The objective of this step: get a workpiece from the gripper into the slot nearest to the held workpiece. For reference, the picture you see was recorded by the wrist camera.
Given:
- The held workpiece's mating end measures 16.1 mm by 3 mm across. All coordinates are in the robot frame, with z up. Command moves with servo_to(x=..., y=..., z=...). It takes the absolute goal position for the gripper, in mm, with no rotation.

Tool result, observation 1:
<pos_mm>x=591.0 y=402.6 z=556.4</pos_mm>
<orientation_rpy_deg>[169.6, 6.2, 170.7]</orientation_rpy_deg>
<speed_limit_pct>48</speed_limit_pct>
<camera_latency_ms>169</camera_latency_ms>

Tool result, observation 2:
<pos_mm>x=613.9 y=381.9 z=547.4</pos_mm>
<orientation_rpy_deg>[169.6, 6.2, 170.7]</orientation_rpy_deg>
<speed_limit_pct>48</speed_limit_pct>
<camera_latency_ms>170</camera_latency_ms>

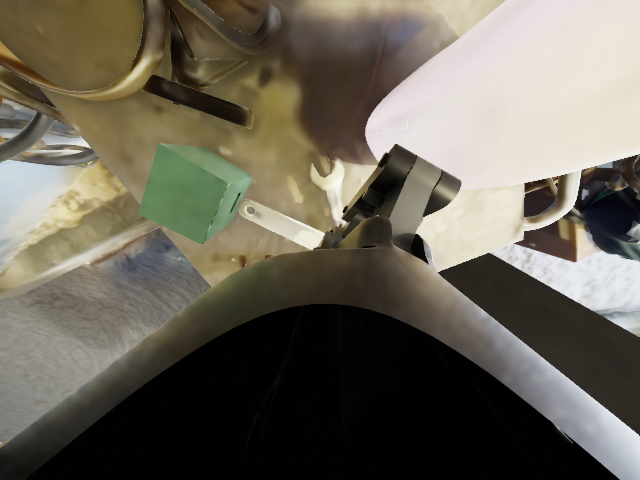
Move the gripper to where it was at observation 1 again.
servo_to(x=591.0, y=402.6, z=556.4)

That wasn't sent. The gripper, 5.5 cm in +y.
servo_to(x=613.9, y=436.9, z=547.4)
